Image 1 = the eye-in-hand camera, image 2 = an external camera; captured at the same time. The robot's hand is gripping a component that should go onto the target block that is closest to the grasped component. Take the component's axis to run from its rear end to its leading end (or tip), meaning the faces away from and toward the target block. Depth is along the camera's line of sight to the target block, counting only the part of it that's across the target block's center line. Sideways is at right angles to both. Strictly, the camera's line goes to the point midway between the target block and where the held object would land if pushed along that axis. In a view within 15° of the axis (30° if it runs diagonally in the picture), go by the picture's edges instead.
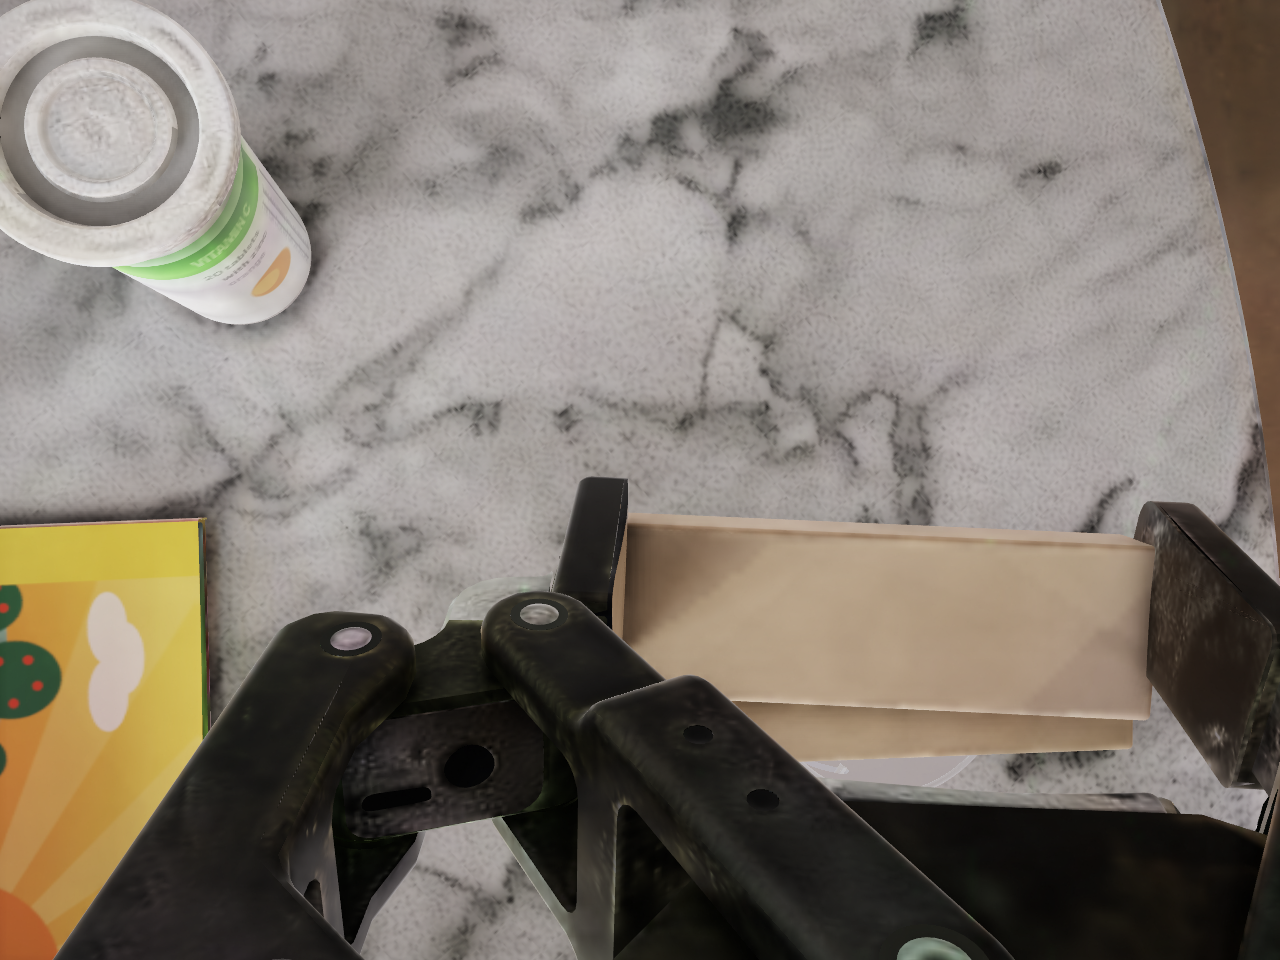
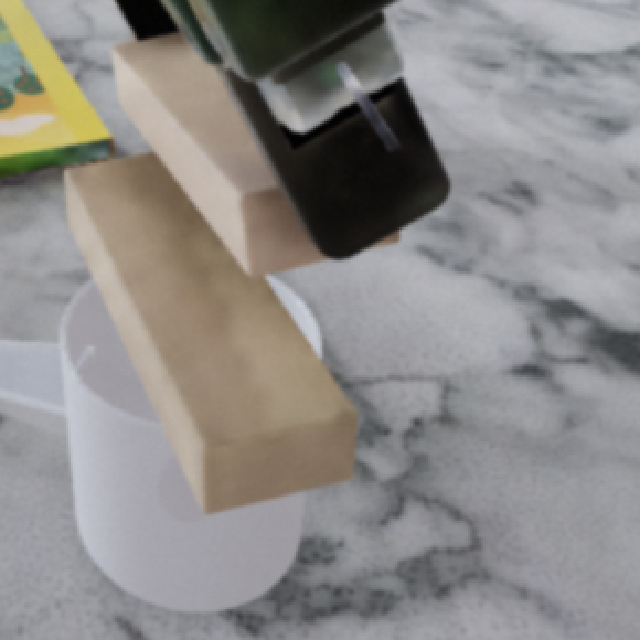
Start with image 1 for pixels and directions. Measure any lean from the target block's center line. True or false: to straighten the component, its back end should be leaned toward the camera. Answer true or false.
false
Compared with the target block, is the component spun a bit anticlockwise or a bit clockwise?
clockwise
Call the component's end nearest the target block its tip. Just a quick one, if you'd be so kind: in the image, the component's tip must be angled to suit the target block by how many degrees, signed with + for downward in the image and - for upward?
+7.8°
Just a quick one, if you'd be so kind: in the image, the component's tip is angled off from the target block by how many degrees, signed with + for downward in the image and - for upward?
-7.8°
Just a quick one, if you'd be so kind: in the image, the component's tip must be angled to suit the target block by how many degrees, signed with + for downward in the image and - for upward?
+7.8°
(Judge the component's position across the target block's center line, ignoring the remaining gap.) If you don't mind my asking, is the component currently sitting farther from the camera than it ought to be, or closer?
closer
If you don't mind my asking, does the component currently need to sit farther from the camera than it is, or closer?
farther
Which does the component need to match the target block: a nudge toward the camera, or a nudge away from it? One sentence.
It needs a nudge away from the camera.
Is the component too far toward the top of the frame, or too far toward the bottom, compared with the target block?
Too far toward the top
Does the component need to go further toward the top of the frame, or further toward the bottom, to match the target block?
Further toward the bottom
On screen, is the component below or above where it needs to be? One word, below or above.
above
